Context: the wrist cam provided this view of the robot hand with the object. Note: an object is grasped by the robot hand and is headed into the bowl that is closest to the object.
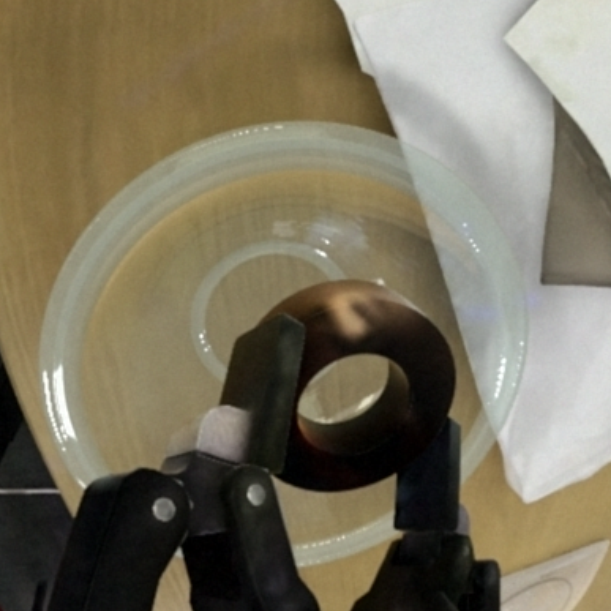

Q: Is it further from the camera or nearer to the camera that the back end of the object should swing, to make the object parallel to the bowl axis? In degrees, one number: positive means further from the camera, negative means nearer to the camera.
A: -1

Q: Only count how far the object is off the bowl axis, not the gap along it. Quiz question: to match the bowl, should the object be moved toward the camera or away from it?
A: Away from it

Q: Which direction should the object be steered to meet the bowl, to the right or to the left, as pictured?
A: It should be steered to the left.

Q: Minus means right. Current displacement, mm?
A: -13.2 mm
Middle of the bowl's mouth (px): [306, 405]
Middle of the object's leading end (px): [337, 377]
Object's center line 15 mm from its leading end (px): [352, 401]
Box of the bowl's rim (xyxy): [65, 156, 510, 559]
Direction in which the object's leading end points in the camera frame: [-0.31, -0.52, 0.80]
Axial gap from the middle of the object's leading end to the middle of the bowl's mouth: 4.1 mm
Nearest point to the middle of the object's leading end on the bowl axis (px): [309, 412]
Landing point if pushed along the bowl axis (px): [334, 371]
